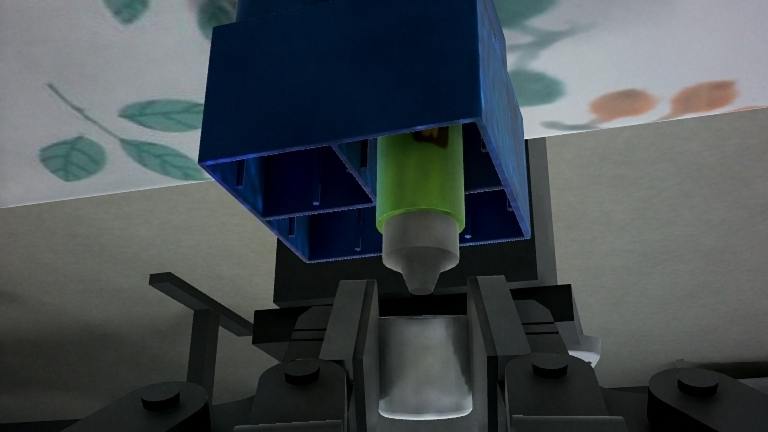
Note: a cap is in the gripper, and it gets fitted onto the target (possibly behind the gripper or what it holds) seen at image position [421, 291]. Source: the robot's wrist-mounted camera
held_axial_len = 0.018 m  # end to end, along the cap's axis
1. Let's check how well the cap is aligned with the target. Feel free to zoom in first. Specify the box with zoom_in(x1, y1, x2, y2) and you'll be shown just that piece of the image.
zoom_in(340, 252, 520, 432)
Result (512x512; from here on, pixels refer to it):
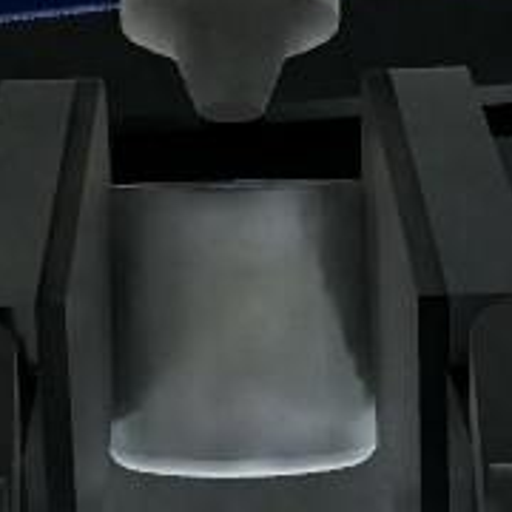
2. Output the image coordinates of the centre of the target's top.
(230, 112)
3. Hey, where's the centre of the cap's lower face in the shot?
(234, 183)
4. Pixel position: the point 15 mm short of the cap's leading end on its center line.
(241, 409)
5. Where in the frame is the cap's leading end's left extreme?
(101, 186)
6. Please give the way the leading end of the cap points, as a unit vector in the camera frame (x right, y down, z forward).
[-0.03, -0.99, 0.10]
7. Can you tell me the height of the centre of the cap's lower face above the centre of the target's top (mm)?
5.0 mm
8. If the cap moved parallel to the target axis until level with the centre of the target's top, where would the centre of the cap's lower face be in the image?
(233, 112)
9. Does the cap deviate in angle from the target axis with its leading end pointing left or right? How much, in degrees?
left, 1°
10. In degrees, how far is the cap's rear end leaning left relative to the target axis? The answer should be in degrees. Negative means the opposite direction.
-1
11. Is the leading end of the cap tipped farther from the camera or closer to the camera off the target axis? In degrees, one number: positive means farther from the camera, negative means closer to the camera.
-18
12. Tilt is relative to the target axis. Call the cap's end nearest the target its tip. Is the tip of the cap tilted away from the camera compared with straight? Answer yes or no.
no
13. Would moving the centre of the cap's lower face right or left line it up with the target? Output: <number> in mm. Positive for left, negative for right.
0.2
